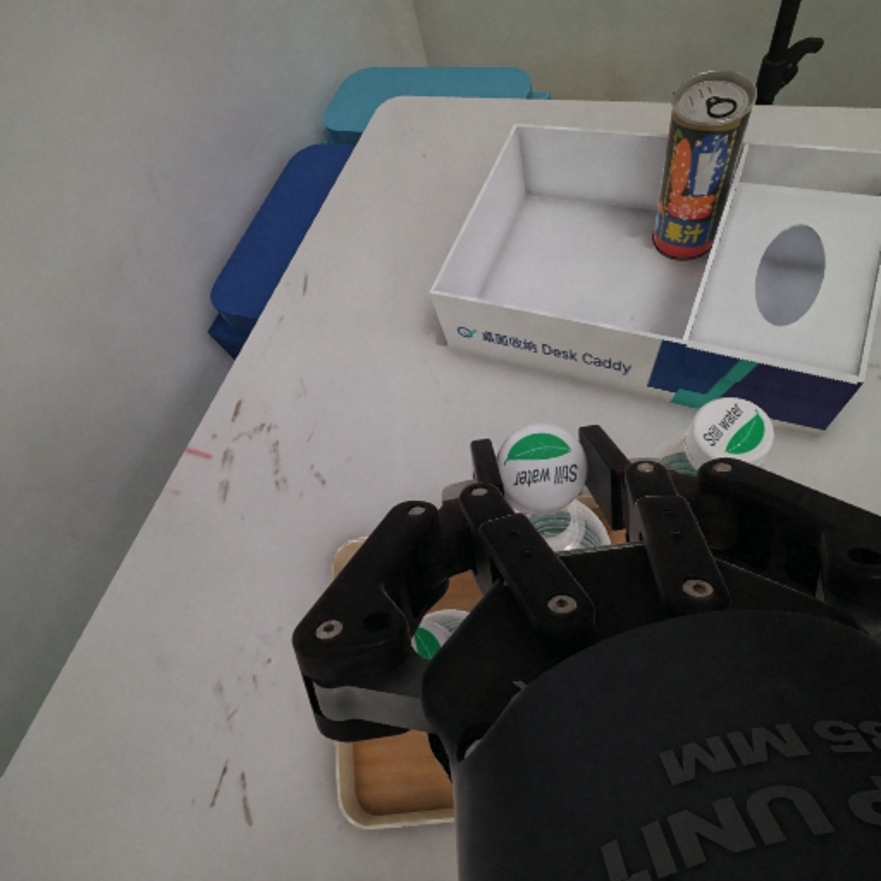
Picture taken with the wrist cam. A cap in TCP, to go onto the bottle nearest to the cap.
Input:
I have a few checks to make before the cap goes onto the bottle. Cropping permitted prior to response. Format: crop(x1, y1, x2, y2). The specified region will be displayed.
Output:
crop(430, 390, 640, 600)
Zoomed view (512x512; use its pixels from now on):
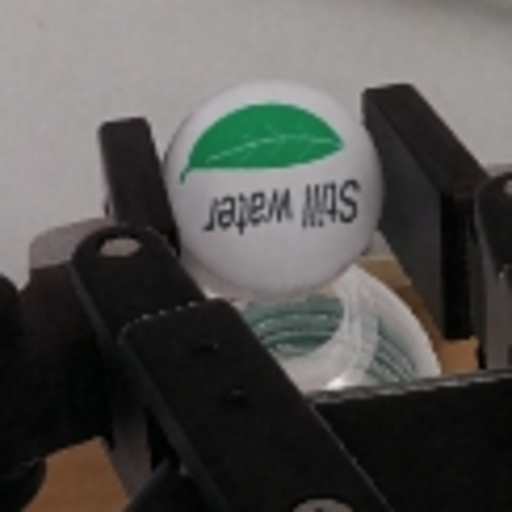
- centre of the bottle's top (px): (282, 297)
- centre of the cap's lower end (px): (261, 200)
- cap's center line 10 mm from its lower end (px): (268, 189)
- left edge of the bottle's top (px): (208, 309)
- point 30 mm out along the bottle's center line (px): (270, 237)
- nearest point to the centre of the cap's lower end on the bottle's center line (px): (268, 226)
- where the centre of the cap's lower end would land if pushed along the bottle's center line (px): (275, 274)

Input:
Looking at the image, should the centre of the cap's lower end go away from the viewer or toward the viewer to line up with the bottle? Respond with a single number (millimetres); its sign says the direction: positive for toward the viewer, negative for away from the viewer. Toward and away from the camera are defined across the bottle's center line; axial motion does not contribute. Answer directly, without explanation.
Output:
4

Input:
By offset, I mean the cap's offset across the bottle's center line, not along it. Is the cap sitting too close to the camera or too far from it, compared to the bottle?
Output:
Too far

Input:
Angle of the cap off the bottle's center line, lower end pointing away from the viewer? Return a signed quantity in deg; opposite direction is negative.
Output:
14

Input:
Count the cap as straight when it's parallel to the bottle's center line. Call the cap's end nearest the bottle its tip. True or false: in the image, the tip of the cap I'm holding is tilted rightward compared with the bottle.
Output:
False

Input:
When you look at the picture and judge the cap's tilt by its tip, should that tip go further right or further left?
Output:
The tip should go further right.
